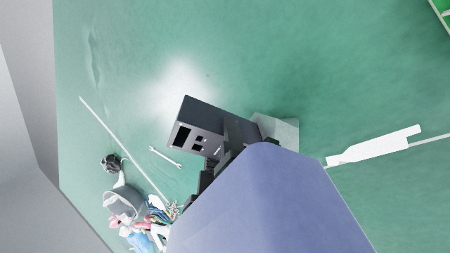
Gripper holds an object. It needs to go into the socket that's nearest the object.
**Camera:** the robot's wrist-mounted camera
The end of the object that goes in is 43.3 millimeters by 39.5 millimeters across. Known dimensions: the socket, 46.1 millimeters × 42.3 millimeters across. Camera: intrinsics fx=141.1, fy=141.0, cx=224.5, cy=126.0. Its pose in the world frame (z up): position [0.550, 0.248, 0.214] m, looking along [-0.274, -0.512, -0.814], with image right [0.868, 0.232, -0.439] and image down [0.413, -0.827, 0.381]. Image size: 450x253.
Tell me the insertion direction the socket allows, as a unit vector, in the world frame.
[0.80, -0.25, -0.54]

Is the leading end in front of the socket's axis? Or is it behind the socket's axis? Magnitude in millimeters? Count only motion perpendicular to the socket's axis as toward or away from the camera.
Can't tell exactly from this view: somewhere between 9.0 mm in front and 2.0 mm behind. I'd look again from closer, or from another side.

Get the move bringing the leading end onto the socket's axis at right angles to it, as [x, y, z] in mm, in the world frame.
[-1.5, -0.4, -2.1]
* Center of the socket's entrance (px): [250, 144]
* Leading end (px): [250, 145]
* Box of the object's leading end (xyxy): [240, 123, 264, 167]
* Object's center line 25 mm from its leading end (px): [234, 139]
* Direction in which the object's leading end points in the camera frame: [0.88, 0.32, 0.35]
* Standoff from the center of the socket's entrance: 0.4 mm
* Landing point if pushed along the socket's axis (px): [251, 145]
